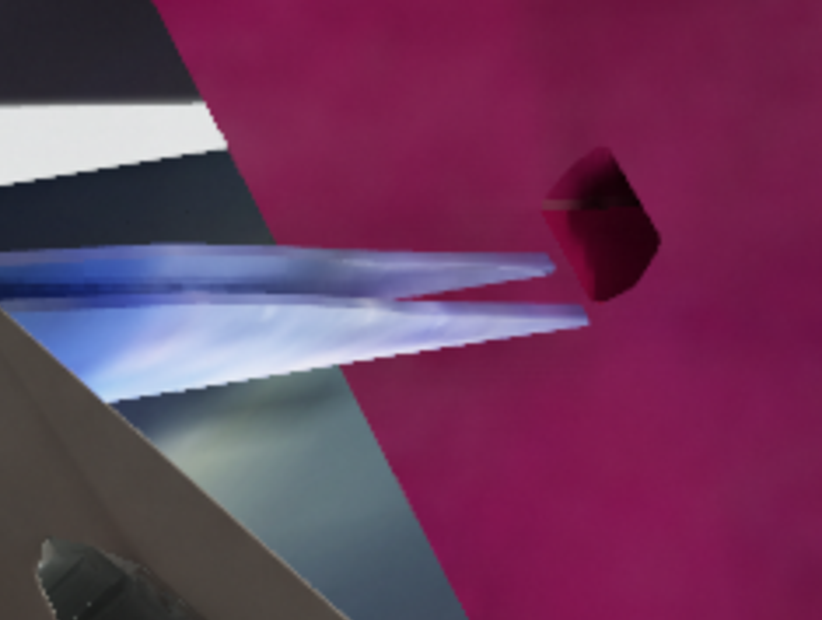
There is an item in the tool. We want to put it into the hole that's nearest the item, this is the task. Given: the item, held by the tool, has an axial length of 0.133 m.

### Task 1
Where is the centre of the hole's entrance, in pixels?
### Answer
[601, 227]
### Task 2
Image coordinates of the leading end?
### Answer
[563, 289]
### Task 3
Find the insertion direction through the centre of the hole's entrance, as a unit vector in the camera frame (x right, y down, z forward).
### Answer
[0.70, 0.11, 0.71]
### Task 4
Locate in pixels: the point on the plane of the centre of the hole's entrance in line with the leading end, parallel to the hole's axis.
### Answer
[591, 288]
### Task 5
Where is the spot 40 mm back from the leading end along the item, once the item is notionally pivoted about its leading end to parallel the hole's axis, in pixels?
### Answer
[2, 321]
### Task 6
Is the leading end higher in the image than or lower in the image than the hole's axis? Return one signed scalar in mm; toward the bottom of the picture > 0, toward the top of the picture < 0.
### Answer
+3.2
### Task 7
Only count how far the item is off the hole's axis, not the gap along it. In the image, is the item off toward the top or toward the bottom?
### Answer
Bottom
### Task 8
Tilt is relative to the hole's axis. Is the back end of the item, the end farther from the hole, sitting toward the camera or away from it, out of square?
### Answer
Toward the camera
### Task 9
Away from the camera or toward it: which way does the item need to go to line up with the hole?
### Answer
toward
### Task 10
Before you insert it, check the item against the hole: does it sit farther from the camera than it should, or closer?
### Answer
Farther
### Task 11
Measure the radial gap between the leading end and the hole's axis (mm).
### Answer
3.4 mm
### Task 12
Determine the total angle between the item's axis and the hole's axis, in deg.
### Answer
17 deg
